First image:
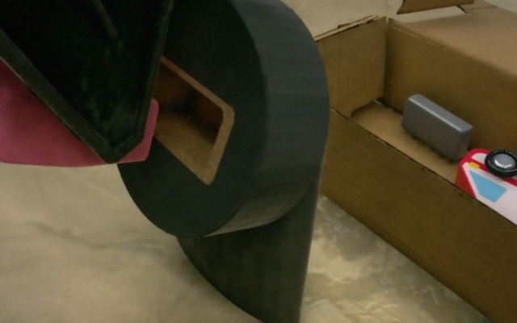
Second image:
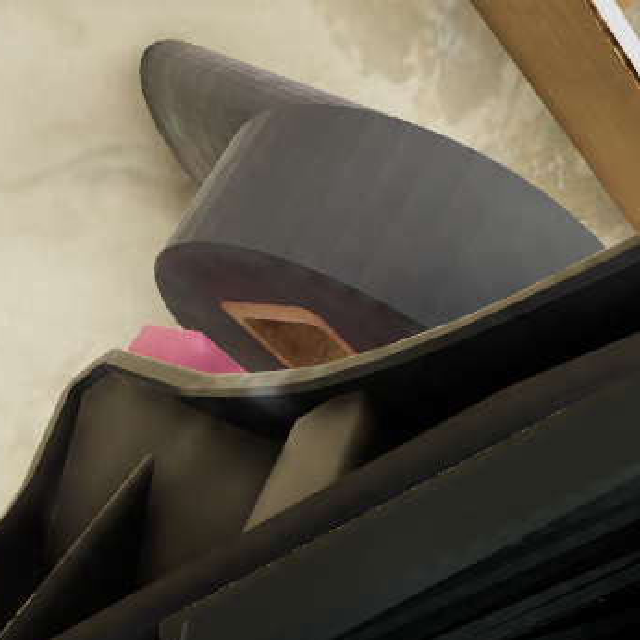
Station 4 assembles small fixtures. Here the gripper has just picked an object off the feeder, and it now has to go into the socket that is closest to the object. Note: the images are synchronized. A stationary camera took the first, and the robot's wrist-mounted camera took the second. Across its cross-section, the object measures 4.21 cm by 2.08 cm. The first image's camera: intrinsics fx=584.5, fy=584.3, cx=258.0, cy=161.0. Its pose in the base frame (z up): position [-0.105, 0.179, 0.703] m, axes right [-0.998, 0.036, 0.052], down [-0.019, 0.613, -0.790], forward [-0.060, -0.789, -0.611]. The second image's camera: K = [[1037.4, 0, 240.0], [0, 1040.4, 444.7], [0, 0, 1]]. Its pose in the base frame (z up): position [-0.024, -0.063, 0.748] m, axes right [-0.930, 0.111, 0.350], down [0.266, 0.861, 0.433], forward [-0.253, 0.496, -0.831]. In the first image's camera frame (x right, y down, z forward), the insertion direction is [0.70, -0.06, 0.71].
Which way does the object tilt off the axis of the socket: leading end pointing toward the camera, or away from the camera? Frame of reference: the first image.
toward
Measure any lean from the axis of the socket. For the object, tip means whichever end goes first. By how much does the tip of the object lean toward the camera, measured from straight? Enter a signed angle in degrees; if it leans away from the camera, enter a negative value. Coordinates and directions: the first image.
2°
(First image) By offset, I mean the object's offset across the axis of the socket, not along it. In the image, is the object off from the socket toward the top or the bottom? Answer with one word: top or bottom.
top
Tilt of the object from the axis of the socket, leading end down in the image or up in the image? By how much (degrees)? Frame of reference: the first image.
up, 2°
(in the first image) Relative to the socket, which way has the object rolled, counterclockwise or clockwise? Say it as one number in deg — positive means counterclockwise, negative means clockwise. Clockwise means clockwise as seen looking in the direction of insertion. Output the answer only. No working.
2
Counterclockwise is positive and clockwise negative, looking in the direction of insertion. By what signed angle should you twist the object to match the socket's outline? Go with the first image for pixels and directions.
-2°
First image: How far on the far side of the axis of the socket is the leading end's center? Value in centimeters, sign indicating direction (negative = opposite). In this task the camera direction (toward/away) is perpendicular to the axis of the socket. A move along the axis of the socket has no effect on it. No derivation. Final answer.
1.4
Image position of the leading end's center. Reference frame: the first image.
(121, 103)
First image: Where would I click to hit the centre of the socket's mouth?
(175, 110)
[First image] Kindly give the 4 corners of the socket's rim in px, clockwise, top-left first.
(148, 52), (225, 111), (204, 174), (133, 110)
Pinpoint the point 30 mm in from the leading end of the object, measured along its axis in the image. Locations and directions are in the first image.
(29, 106)
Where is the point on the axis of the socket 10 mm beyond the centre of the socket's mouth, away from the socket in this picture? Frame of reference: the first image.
(148, 110)
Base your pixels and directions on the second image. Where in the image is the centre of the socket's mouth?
(353, 392)
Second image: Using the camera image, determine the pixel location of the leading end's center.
(256, 397)
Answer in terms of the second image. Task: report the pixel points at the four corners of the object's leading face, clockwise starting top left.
(142, 318), (203, 328), (367, 474), (299, 452)
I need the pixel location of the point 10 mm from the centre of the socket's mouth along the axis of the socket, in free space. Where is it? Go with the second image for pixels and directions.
(325, 441)
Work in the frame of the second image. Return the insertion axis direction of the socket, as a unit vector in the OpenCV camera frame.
[0.51, -0.84, 0.20]
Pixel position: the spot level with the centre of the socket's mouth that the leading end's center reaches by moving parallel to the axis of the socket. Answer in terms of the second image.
(288, 345)
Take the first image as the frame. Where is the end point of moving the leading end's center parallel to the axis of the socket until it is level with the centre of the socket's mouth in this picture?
(149, 104)
